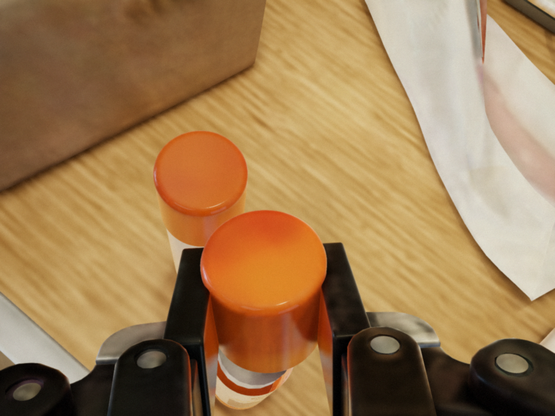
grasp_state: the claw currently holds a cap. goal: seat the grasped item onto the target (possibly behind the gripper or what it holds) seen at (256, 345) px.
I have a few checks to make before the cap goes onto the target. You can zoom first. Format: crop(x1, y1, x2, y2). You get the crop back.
crop(170, 210, 360, 400)
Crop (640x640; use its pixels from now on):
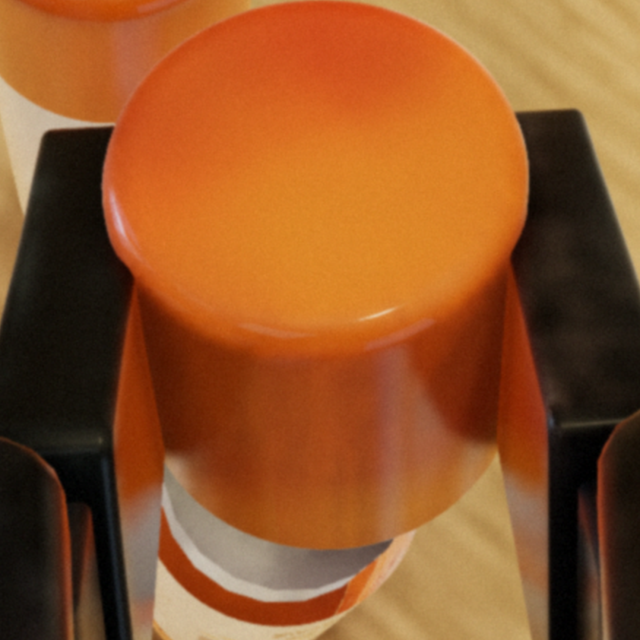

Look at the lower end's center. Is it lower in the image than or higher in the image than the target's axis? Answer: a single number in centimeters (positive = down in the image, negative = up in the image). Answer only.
-0.22

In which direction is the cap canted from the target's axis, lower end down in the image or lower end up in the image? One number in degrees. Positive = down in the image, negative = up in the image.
+18

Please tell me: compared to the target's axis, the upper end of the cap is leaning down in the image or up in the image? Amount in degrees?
up, 18°

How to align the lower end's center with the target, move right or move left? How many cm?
left, 0.09 cm

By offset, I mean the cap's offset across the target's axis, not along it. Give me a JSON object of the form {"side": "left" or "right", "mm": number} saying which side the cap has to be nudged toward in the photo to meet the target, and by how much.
{"side": "left", "mm": 0.9}

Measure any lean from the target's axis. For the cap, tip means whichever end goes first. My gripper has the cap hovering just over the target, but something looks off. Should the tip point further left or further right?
Further left.

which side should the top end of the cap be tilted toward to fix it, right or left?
right
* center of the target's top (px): (292, 455)
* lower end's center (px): (330, 375)
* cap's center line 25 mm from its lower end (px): (319, 180)
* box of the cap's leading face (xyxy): [145, 217, 516, 552]
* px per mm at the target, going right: 12.2
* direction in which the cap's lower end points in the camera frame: [0.01, 0.63, 0.78]

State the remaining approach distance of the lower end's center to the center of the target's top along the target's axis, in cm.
Unclear from nearly end-on: about 1.80 to 3.60 cm. A side view would settle it.
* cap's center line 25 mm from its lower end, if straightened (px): (367, 296)
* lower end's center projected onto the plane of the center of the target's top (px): (304, 429)
